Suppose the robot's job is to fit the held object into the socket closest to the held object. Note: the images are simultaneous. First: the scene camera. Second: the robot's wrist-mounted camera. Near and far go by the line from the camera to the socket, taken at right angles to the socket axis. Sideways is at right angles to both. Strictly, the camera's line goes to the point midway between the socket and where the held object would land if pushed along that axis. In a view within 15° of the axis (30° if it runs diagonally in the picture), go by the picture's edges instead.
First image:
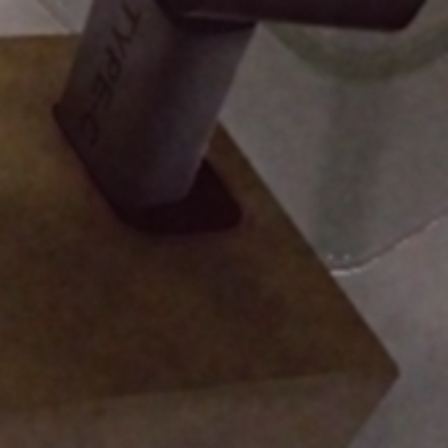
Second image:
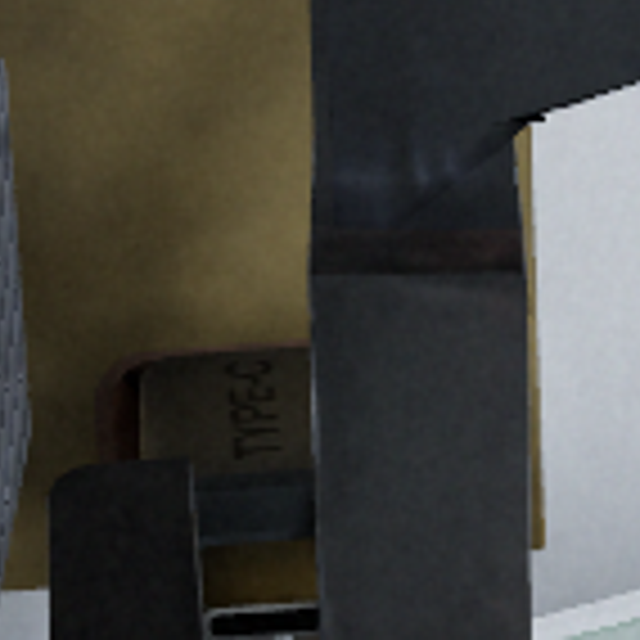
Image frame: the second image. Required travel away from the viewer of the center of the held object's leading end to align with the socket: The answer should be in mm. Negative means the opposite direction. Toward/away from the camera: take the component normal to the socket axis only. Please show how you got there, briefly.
The second image: leading end at [249, 404], socket at [255, 436]
The first image: leading end at [120, 151], socket at [145, 161]
Let g be the gap along the axis, d the offset away from the second image's camera, and s the offset to the right in the second image
s ≈ -0.2 mm
In the second image it looks -1.9 mm out along the axis: 0.52 g + 0.85 d = -1.9
In the first image it looks 0.0 mm out along the axis: 0.84 g + 0.38 d + 0.39 s = 0.0
Solving: g = 1.5 mm, d = -3.2 mm
=> +3.2
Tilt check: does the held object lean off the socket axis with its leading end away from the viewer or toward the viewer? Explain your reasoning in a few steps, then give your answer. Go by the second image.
If it were straight, the held object would be seen about 31° from end-on
It's seen about 26° from end-on
Its back end leans 31 - 26 = 5° toward the viewer, so its leading end points away from the viewer
=> Away
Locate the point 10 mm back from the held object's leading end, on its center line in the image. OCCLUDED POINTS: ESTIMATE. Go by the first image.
[158, 47]
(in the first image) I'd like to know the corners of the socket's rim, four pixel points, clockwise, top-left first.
[40, 97], [159, 91], [255, 228], [130, 238]
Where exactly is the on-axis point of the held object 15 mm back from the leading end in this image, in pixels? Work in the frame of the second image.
[262, 522]
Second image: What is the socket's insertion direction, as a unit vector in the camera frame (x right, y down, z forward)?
[-0.04, -0.29, 0.96]
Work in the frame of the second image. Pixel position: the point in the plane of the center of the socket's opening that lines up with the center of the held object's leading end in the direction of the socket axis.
[247, 390]
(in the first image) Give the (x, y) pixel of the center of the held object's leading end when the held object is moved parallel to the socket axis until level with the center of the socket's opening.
[113, 166]
